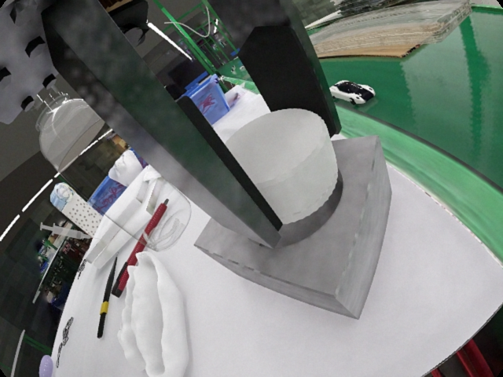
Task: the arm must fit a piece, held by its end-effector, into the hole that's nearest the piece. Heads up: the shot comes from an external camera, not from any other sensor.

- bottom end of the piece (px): (285, 179)
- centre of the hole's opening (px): (287, 196)
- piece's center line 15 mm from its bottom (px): (269, 148)
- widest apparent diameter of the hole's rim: 114 px
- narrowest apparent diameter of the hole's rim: 74 px
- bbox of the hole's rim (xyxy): [241, 156, 343, 247]
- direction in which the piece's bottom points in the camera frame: [0.44, 0.63, 0.64]
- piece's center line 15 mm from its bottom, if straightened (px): (263, 149)
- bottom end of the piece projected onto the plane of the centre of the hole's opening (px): (292, 189)

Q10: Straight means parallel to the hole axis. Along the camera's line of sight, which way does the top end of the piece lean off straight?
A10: Toward the camera

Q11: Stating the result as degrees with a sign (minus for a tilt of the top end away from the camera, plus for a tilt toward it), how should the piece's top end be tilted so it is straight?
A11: -8°

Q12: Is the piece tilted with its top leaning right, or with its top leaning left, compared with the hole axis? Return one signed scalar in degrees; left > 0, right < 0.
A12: -6

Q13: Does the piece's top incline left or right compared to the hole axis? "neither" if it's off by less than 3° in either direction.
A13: right
